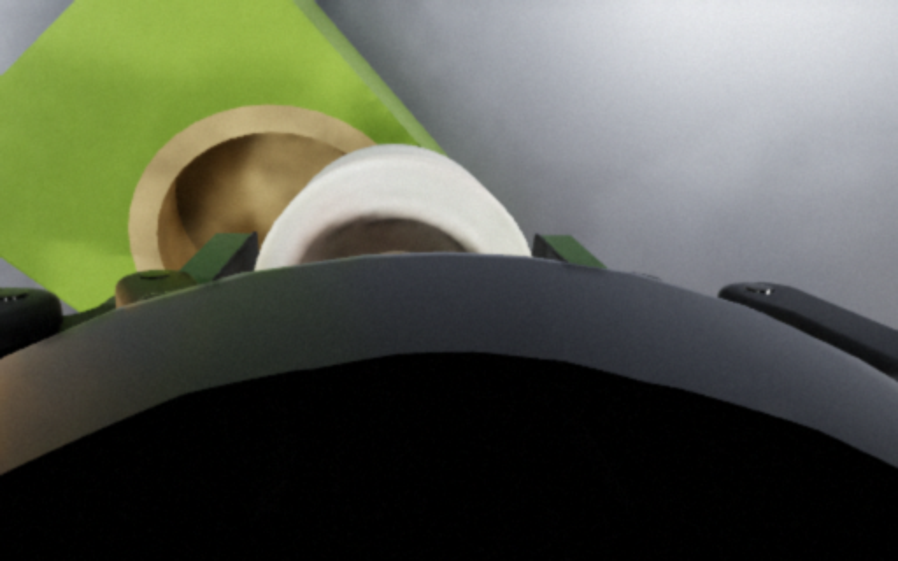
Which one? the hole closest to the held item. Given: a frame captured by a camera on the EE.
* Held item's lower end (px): [395, 254]
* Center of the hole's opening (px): [280, 244]
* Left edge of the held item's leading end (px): [284, 257]
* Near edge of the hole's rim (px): [270, 131]
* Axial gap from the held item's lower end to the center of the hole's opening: 8.8 mm
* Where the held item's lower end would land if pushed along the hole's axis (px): [392, 239]
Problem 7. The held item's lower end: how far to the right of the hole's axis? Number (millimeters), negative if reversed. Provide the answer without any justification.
29.9
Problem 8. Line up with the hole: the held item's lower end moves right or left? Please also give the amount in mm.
Left, 29.9 mm
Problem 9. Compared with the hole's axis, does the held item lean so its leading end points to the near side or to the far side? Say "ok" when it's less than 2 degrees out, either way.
Far side
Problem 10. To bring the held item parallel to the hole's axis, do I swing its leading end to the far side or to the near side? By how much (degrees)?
Near side, 16 degrees
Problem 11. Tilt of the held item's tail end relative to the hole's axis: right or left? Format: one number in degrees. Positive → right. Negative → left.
-5
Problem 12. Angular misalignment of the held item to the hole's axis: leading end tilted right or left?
Right
